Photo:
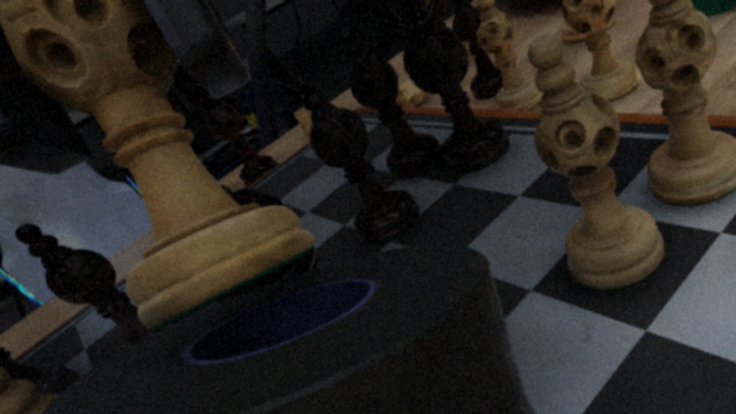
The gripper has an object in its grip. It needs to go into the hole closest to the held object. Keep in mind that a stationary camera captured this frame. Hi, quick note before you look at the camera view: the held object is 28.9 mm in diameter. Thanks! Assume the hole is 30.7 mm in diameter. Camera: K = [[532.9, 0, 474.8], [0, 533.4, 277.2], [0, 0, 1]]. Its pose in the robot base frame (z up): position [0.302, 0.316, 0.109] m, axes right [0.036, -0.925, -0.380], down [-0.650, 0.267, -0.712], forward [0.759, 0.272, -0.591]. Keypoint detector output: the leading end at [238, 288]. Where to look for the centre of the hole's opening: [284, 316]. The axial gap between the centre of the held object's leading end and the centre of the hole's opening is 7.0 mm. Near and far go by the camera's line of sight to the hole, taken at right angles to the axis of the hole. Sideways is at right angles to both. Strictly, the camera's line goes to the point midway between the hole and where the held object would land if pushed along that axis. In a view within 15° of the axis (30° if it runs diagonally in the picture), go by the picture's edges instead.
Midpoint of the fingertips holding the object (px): [137, 119]
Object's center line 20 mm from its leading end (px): [173, 179]
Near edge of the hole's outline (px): [296, 337]
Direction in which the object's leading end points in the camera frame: [0.44, 0.88, 0.19]
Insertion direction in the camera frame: [0.27, 0.92, 0.28]
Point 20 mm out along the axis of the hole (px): [239, 204]
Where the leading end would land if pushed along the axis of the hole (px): [254, 326]
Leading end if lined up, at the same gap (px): [269, 278]
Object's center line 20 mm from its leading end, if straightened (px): [189, 171]
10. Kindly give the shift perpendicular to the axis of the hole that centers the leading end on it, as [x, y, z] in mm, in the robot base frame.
[2.3, -4.3, -1.3]
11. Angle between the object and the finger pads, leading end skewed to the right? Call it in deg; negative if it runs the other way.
-1
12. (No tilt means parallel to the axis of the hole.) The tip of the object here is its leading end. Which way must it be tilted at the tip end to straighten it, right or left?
left
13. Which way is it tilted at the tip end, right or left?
right
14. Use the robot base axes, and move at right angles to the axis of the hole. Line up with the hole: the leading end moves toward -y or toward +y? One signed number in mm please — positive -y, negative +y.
+4
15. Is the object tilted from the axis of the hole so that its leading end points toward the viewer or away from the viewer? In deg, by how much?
9° toward
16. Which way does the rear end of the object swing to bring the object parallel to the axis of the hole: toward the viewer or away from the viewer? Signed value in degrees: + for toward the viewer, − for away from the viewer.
+9
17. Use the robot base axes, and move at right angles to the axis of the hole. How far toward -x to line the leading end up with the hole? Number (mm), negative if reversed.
-2
